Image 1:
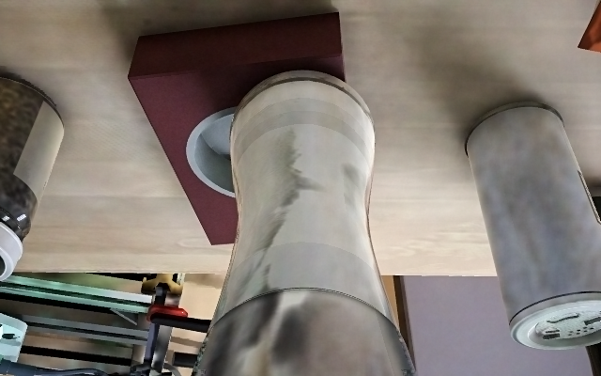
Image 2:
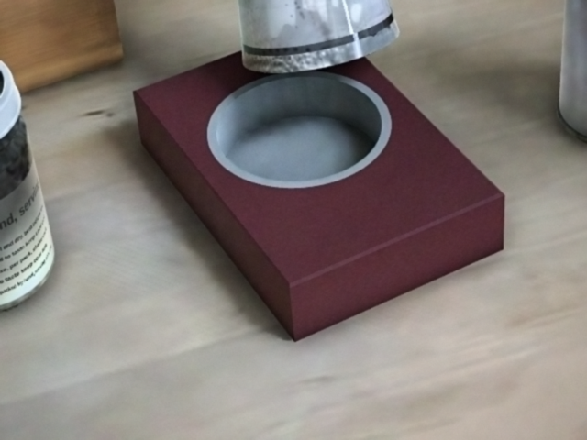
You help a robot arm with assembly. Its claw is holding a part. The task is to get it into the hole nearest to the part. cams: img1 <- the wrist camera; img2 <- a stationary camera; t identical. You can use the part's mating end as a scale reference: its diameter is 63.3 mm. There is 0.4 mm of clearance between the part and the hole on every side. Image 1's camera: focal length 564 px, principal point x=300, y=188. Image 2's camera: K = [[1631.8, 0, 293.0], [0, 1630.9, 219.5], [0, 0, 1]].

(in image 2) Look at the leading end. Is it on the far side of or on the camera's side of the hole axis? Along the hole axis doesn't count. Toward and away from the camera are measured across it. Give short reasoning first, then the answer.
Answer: Image 2: leading end at x=321, y=48, hole at x=299, y=127
Image 1: leading end at x=302, y=140, hole at x=260, y=158
Let g be the gap along the axis, d the offset away from image 2's camera, and s the offset to the right in image 2
s ≈ 10.9 mm
In image 2 it looks 30.5 mm out along the axis: 0.78 g + 0.63 d - 0.01 s = 30.5
In image 1 it looks -8.8 mm out along the axis: 0.76 g - 0.64 d + 0.15 s = -8.8
Solving: g = 13.3 mm, d = 32.1 mm
Final answer: far side

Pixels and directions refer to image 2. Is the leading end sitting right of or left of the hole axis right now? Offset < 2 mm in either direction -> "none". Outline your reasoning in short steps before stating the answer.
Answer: Leading end at x=321, y=48, hole at x=299, y=127
Gap along the axis ≈ 13.3 mm
Pushed straight in, it lands at x=322, y=74
Its miss has a component of 27.6 px right
Scale that way ≈ 2.53 px/mm
Offset = 27.6 / 2.53 = 10.9 mm
Final answer: right

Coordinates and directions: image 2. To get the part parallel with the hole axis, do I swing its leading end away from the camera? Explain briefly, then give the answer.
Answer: Leading end at x=321, y=48
10 mm back along its center line: x=316, y=23
If it were straight, that would be at x=319, y=27
The difference has a component of 5.6 px away from the camera
At about 1.49 px/mm, that's 5.6 / 1.49 = 3.8 mm
Its tail end leans asin(3.8 / 10) = 22° that way, so its leading end points towards the camera
Final answer: yes
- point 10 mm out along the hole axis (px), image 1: x=259, y=173
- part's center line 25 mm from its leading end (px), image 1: x=302, y=166
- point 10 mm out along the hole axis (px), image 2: x=297, y=106
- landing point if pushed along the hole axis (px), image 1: x=302, y=118
